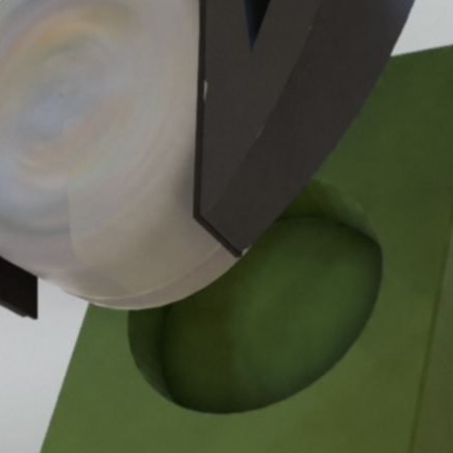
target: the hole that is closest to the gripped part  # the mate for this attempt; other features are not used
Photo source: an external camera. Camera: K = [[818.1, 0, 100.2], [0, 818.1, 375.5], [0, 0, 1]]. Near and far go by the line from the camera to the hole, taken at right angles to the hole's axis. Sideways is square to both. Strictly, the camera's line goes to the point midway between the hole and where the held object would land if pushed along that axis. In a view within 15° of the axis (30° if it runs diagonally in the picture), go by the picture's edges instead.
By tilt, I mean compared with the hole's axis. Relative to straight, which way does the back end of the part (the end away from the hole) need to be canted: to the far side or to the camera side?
Far side

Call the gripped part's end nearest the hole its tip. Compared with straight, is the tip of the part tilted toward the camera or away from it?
The tip is tilted 15° away from the camera.

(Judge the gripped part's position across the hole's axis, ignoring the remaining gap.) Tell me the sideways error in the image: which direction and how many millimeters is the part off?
Right, 0.7 mm

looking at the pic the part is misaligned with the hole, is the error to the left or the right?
to the right

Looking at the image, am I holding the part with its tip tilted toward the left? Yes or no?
No
